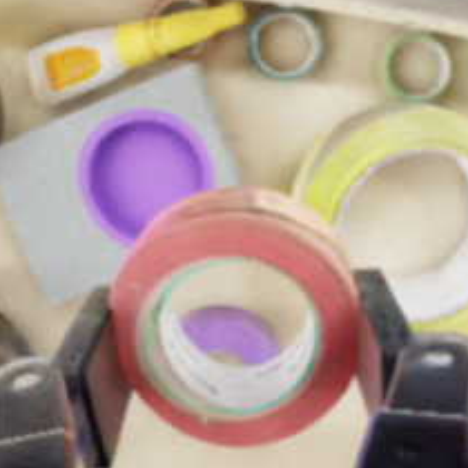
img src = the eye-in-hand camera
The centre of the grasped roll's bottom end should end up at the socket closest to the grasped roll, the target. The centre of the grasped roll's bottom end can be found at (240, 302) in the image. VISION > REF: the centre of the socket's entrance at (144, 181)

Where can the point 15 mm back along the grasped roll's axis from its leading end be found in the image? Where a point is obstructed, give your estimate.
(238, 335)
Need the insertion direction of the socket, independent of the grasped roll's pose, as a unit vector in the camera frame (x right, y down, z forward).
[-0.06, -0.28, 0.96]
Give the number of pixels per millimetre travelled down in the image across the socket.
2.2
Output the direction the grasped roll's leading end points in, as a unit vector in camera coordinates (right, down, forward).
[-0.08, -0.34, 0.94]
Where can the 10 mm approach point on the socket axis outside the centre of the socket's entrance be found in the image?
(140, 186)
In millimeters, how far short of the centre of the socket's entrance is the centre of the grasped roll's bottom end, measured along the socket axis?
Hard to tell from this far: roughly 141 to 174 mm. A closer look would settle it.
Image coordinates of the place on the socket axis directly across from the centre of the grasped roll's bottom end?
(18, 327)
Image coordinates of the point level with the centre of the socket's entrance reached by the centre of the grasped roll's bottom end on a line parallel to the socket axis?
(256, 167)
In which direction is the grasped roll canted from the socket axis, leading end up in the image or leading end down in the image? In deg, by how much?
Up, 4°
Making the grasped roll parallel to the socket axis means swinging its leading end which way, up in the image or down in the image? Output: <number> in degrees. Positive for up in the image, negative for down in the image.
-4
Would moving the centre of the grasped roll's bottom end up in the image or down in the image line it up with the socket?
Down
